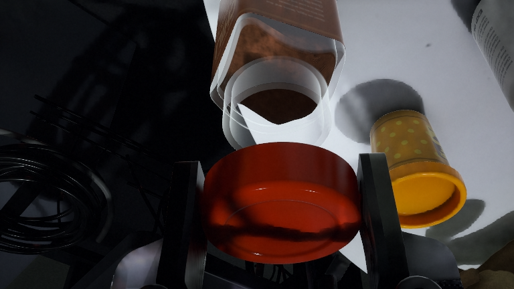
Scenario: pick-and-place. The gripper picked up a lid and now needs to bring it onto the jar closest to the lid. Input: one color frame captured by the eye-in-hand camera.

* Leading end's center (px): (280, 188)
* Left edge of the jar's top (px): (221, 127)
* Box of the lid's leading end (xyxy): [203, 140, 357, 226]
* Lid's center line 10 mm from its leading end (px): (281, 218)
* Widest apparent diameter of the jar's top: 110 px
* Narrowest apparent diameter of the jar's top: 80 px
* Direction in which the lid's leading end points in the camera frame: [0.00, -0.79, 0.62]
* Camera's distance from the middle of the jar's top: 18.4 cm
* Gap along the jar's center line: 35.1 mm
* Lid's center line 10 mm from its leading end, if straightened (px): (281, 216)
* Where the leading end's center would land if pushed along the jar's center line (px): (277, 108)

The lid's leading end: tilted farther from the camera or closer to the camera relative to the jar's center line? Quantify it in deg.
Closer, 7 degrees

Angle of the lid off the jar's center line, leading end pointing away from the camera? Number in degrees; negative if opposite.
-7

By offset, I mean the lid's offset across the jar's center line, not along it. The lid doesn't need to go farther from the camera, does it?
Yes, it does.

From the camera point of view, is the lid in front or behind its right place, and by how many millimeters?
In front, 8.0 mm
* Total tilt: 7 degrees
